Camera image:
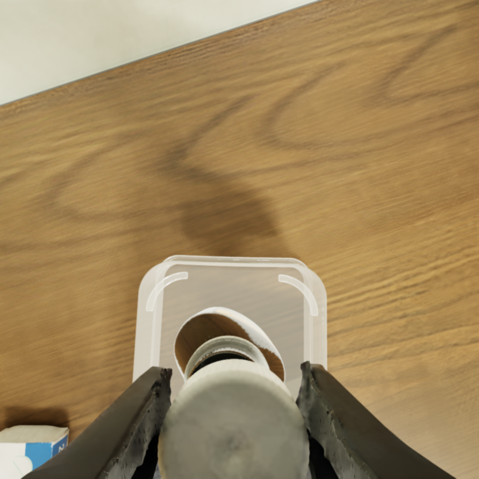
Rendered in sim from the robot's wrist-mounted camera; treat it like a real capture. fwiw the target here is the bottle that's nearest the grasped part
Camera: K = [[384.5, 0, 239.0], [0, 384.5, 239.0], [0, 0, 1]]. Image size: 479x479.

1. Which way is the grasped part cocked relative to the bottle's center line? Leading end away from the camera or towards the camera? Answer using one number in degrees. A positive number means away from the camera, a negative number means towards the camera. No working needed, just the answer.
3
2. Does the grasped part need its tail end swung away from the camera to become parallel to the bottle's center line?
yes
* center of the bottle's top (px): (226, 393)
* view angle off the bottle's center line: 15°
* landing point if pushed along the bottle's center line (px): (235, 393)
